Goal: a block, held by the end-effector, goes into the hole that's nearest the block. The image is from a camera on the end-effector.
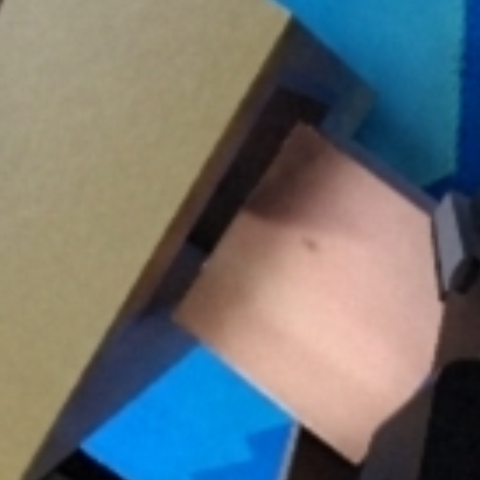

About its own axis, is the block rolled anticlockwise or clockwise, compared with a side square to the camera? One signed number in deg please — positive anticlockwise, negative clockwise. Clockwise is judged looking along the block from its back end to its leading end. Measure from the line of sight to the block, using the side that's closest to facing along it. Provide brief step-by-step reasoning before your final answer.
Across its leading end, its midline runs from (220, 297) to (331, 131)
Square to the camera, that would run from (210, 299) to (336, 136)
So it's rolled about 14° anticlockwise
Answer: 14
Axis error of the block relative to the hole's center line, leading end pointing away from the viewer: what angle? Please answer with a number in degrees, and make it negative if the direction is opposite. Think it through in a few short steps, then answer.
If it were straight, the block would be seen about 81° from end-on
It's seen about 75° from end-on
Its back end leans 81 - 75 = 6° toward the viewer, so its leading end points away from the viewer
Answer: 6
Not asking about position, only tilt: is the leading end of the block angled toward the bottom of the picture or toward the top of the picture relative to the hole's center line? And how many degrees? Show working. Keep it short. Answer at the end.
Leading end at (274, 217)
30 mm back along its center line: (375, 293)
If it were straight, that would be at (378, 288)
The difference has a component of 6.6 px toward the bottom of the picture
At about 4.24 px/mm, that's 6.6 / 4.24 = 1.6 mm
Its back end leans asin(1.6 / 30) = 3° that way, so its leading end points toward the top of the picture
Answer: Up, 3°
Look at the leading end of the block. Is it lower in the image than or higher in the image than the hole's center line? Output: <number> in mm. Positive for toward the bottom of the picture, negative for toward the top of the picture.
0.2
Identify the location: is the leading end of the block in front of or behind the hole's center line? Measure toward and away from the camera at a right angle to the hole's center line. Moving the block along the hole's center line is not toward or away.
Behind
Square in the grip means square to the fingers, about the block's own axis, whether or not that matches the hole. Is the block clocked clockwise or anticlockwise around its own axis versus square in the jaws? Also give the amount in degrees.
Clockwise, 10°
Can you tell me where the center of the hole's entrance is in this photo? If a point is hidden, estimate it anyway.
(248, 198)
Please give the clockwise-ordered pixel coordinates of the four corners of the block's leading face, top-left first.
(298, 119), (354, 140), (257, 282), (167, 318)
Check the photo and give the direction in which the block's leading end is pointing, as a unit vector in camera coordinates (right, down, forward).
[-0.80, -0.60, 0.06]
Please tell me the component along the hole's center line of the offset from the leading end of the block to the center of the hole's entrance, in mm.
5.1 mm
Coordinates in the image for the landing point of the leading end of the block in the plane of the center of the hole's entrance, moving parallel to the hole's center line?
(256, 205)
